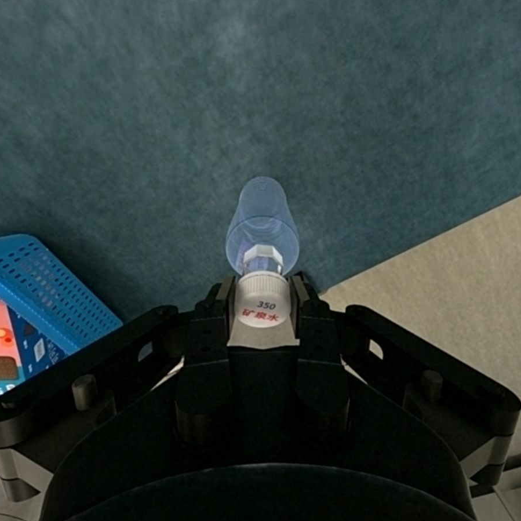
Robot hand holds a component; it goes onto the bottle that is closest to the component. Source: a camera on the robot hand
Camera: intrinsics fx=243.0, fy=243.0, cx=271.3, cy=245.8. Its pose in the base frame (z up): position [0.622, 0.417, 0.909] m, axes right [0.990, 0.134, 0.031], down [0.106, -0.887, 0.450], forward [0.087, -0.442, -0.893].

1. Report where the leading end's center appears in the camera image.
[262, 289]
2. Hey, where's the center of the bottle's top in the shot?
[262, 271]
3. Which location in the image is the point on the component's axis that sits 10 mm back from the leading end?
[262, 302]
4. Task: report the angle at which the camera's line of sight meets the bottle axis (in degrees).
32.7
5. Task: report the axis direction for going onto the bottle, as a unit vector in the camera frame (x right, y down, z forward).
[-0.03, -0.45, 0.89]
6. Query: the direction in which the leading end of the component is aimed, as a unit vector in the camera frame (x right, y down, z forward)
[-0.03, -0.62, 0.78]
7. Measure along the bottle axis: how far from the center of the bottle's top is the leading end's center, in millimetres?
10.0 mm
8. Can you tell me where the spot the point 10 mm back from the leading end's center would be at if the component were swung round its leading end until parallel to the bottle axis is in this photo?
[262, 299]
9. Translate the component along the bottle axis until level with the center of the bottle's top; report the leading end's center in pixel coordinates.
[262, 280]
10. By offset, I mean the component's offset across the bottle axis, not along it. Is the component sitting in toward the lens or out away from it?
out
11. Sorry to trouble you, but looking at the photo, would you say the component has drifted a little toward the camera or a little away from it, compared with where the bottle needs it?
away
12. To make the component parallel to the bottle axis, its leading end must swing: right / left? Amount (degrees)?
0.2° right
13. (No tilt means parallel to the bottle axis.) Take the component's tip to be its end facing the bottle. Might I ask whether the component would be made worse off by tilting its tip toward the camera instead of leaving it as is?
Yes
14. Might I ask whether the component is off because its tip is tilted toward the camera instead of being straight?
Yes
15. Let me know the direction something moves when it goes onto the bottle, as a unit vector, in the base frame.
[0.00, 0.00, -1.00]
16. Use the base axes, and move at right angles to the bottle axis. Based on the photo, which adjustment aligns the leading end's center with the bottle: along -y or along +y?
+y
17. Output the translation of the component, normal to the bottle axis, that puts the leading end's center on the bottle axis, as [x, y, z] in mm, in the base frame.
[-0.9, 6.5, 0.0]
